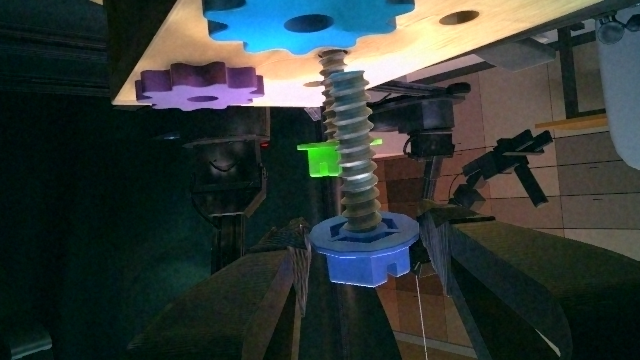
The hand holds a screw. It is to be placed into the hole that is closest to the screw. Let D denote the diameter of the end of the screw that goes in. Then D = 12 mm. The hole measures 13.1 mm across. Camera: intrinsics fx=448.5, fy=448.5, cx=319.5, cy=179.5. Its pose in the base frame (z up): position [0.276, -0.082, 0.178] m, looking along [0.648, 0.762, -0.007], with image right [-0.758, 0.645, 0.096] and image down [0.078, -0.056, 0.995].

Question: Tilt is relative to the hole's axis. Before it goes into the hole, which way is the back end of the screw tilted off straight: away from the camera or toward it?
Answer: The back end is tilted 14° away from the camera.

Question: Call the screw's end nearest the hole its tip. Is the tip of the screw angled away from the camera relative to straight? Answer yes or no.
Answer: no
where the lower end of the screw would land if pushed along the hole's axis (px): (341, 31)
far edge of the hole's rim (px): (310, 32)
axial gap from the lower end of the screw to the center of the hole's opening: 11.2 mm

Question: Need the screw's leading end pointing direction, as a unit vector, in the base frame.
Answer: [-0.14, -0.20, -0.97]
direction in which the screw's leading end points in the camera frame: [-0.12, -0.96, -0.24]

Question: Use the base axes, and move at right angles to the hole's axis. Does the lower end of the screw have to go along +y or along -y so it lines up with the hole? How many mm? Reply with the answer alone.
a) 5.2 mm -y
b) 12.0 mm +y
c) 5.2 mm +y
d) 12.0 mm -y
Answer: d
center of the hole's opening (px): (309, 24)

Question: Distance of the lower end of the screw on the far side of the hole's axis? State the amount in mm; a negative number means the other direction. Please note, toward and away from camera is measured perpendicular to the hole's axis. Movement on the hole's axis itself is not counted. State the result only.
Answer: 8.5

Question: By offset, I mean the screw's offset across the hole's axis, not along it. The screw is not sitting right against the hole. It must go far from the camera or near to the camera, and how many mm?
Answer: Near to the camera, by 8.5 mm.
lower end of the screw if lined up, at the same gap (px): (313, 67)

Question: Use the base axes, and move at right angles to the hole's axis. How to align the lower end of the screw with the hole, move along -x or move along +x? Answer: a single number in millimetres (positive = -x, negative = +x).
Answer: -1.5
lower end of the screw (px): (345, 71)
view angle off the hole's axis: 70°
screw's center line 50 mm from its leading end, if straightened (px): (362, 250)

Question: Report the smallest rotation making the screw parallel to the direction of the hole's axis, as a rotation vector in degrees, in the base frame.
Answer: [12, -8, 0]
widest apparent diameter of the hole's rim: 51 px
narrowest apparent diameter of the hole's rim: 18 px

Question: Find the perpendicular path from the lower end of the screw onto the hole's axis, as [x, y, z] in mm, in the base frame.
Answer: [1.5, -12.0, 0.0]

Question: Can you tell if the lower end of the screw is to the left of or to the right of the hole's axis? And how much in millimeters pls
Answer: right, 8.5 mm
